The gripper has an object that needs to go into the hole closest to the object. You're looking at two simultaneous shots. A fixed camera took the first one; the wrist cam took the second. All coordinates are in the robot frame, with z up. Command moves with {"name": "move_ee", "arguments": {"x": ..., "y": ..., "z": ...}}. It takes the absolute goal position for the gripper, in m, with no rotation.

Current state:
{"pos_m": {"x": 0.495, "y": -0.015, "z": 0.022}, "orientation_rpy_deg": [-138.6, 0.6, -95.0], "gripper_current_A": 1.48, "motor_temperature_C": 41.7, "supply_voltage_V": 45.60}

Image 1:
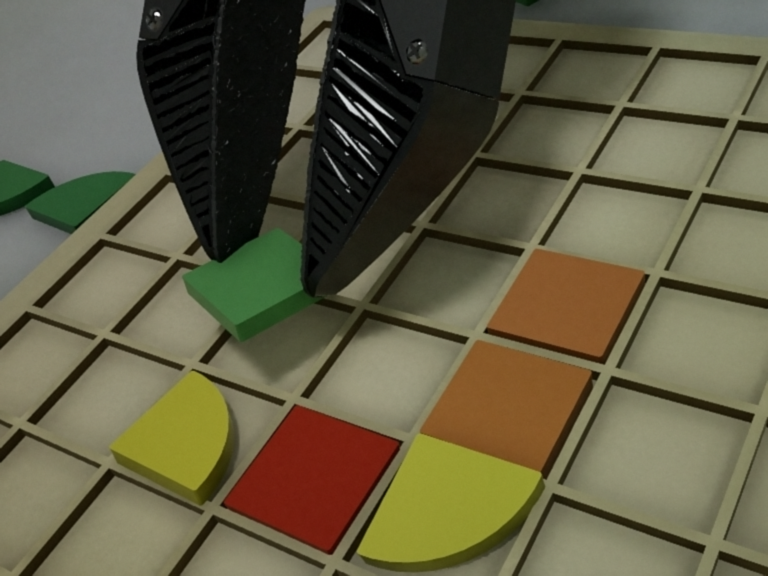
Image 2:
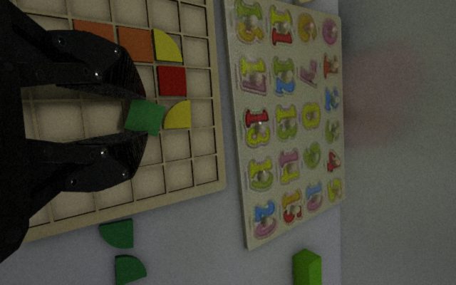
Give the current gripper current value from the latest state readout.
1.48 A

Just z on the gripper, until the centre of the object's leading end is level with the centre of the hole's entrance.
{"name": "move_ee", "arguments": {"x": 0.495, "y": -0.015, "z": 0.009}}
